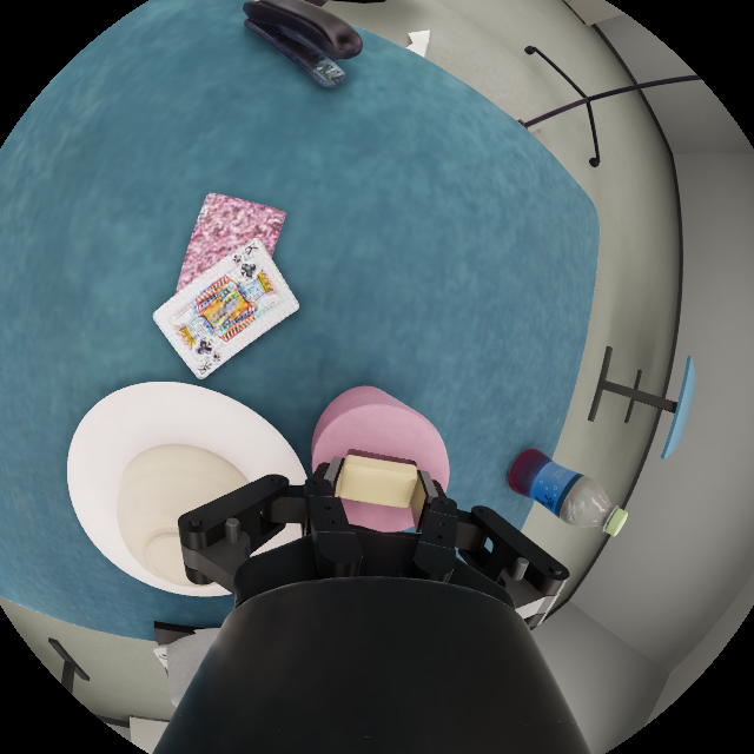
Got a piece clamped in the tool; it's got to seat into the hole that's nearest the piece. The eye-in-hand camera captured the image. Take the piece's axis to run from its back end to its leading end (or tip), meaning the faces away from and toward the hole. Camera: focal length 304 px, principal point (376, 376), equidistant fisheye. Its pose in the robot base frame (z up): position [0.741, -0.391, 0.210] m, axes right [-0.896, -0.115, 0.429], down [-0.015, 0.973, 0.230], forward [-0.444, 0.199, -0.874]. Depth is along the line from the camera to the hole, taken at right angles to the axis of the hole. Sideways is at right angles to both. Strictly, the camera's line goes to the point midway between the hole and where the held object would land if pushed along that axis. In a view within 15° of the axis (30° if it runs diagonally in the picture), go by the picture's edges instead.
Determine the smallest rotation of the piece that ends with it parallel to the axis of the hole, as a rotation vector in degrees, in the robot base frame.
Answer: [9, 7, -5]
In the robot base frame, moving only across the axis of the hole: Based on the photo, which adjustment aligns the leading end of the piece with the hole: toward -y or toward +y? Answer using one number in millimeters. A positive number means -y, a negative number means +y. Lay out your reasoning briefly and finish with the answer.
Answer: Move to the right ≈ -0.2 mm, along [-0.78, 0.21, 0.59]
Move further from the camera ≈ 3.0 mm, along [0.25, 0.97, -0.02]
y: -0.2 × 0.21 + 3.0 × 0.97 = 2.9 mm
Answer: -2.9
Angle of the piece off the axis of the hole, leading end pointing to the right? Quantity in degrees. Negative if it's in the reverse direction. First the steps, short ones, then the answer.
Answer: Leading end at (378, 475)
10 mm back along its center line: (377, 484)
If it were straight, that would be at (375, 481)
The difference has a component of 2.8 px to the right
At about 1.7 px/mm, that's 2.8 / 1.7 = 1.6 mm
Its back end leans asin(1.6 / 10) = 9° that way, so its leading end points to the left
Answer: -9
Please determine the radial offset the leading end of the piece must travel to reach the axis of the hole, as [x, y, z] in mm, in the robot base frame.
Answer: [0.9, 2.8, -0.2]
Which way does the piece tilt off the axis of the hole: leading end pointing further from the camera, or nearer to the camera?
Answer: Nearer
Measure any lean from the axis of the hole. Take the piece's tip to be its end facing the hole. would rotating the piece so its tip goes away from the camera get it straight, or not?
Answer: yes
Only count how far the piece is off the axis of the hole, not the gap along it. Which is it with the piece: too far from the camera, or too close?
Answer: Too close to the camera, 3.0 mm.
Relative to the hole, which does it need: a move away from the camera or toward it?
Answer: away
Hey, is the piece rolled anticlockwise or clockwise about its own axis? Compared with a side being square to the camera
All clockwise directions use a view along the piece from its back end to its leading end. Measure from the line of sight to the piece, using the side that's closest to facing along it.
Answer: Clockwise
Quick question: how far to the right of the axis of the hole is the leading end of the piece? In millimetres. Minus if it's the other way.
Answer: 0.2
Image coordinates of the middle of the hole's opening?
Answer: (378, 473)
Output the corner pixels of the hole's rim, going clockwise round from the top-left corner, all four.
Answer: (347, 447), (417, 461), (409, 498), (341, 484)
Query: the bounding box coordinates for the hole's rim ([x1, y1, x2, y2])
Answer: [341, 447, 417, 498]
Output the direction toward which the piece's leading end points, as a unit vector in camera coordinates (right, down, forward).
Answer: [0.04, -0.25, 0.97]
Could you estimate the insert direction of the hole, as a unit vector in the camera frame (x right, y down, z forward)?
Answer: [0.15, -0.05, 0.99]
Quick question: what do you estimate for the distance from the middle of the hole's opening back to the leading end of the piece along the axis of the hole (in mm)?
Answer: 9.0 mm
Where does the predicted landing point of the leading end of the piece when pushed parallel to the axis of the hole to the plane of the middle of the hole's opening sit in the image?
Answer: (380, 470)
